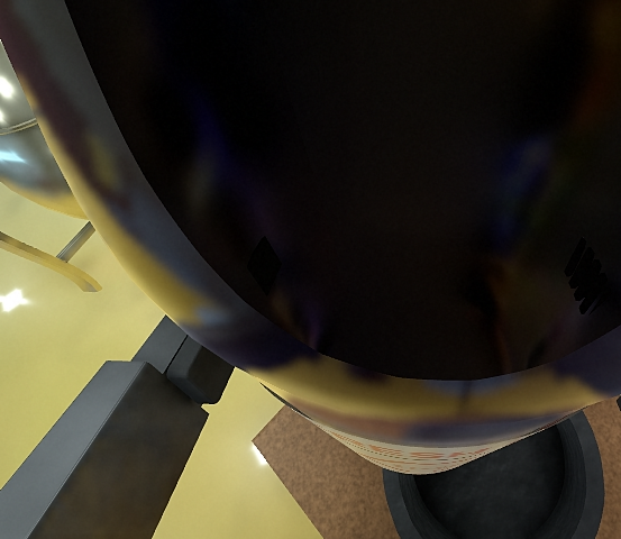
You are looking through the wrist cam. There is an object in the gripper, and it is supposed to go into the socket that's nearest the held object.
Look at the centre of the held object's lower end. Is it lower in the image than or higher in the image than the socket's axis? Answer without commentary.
Higher

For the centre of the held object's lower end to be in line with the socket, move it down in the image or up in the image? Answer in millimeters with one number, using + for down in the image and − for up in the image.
33

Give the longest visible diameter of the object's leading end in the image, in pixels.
155 px

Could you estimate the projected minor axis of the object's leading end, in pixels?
151 px

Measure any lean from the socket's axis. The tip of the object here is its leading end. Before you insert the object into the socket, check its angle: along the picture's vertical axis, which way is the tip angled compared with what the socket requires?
Down

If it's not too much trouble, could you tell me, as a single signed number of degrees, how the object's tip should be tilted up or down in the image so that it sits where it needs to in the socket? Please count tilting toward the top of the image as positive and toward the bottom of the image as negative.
+11°

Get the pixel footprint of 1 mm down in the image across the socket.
2.7

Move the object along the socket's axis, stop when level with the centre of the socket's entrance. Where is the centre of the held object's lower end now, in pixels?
x=424, y=376

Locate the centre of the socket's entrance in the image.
x=488, y=458

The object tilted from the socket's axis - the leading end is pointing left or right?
Left

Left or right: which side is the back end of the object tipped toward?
Right

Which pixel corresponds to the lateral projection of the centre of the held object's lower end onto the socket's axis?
x=489, y=464

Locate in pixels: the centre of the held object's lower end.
x=419, y=373
